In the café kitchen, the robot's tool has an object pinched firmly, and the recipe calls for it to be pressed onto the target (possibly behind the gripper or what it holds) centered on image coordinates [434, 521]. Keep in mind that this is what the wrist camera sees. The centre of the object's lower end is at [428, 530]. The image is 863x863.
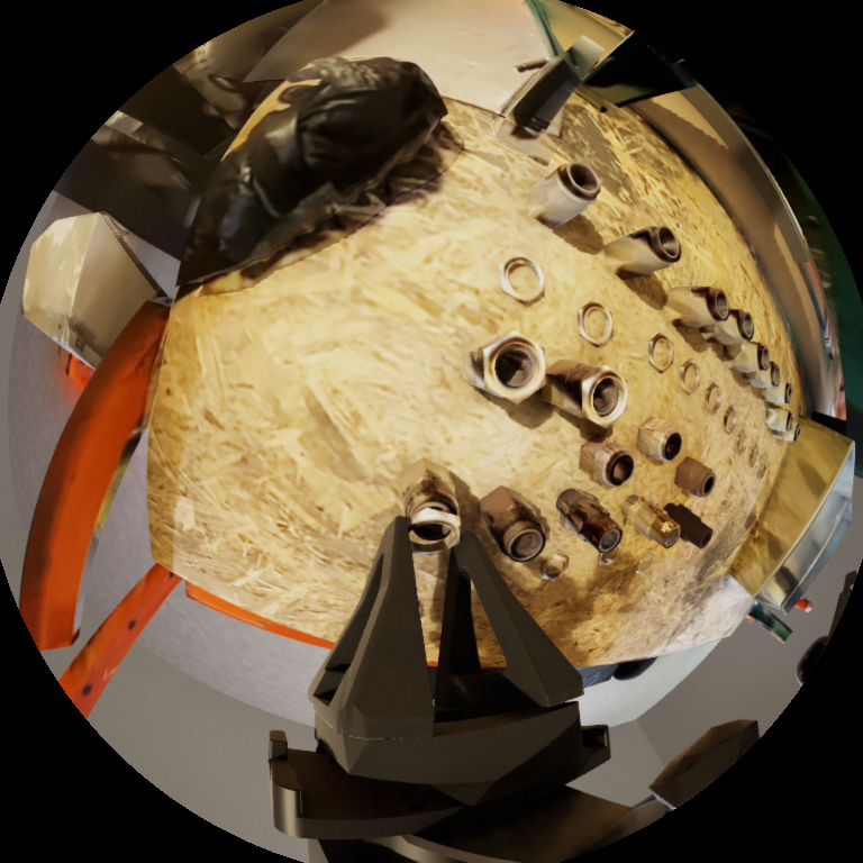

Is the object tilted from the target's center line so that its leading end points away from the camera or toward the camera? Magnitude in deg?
19° toward
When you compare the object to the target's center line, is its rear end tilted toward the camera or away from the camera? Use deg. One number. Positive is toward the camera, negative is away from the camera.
-19
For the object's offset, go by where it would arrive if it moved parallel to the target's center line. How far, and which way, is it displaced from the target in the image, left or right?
3 mm left
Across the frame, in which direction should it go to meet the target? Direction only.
right
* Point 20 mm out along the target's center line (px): [440, 547]
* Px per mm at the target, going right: 2.3
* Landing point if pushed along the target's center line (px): [426, 521]
